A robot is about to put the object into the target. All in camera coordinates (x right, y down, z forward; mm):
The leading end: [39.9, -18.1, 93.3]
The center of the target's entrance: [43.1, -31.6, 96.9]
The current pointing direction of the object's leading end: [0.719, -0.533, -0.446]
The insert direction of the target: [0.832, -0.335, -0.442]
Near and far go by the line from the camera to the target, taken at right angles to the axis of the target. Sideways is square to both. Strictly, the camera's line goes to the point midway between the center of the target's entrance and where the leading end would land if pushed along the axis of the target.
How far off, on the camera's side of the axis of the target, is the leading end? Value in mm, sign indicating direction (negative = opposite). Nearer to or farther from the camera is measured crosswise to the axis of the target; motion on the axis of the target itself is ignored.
8
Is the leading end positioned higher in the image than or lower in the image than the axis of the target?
Lower
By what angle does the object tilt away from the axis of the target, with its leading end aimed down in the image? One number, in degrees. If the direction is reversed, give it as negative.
-13
